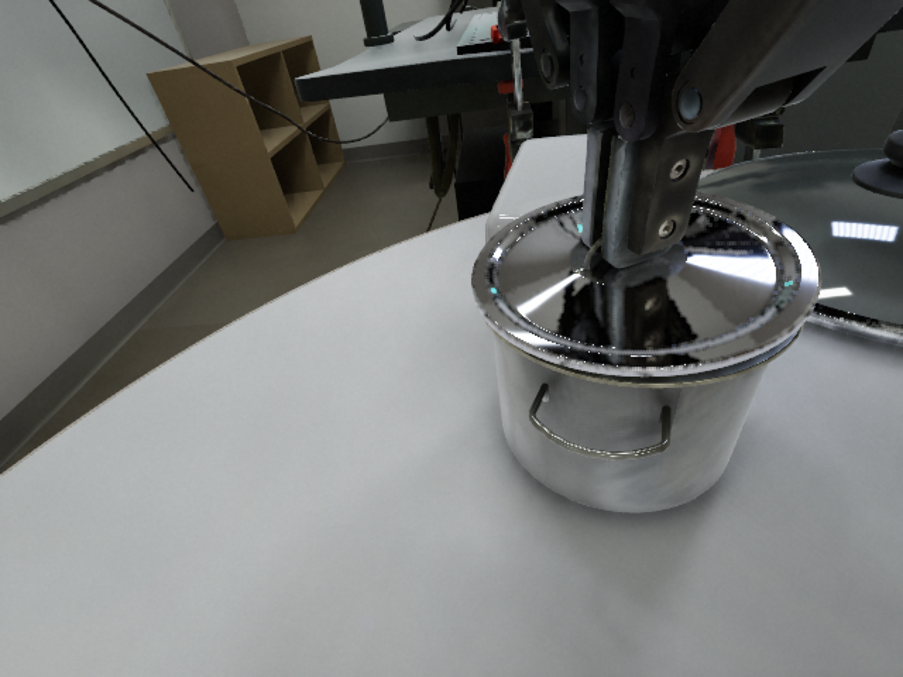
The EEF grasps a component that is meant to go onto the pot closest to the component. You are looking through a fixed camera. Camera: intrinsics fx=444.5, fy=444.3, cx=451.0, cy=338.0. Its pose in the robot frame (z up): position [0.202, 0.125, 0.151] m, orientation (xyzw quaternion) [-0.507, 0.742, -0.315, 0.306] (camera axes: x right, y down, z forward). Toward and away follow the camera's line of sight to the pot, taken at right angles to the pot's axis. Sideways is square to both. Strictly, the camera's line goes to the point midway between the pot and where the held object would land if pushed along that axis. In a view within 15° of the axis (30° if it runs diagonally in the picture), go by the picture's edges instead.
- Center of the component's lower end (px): [625, 264]
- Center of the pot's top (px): [625, 279]
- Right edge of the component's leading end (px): [815, 268]
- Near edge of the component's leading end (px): [611, 376]
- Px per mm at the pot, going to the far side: 1.6
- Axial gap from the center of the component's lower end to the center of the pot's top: 5.8 mm
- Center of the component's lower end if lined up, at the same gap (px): [627, 264]
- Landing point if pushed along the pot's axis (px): [623, 280]

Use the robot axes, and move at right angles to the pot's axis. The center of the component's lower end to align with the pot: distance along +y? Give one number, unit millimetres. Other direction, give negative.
-0.7

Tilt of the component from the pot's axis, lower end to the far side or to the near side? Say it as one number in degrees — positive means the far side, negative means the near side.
4

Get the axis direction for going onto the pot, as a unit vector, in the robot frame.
[0.00, 0.00, -1.00]

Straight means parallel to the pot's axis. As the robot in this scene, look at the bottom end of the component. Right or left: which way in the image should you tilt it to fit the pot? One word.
left

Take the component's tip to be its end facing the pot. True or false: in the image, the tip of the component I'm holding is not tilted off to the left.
True

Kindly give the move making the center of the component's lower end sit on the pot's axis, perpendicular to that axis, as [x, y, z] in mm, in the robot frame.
[0.0, -0.7, 0.0]

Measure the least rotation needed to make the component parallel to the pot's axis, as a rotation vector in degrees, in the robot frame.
[4, 1, 0]
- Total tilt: 4°
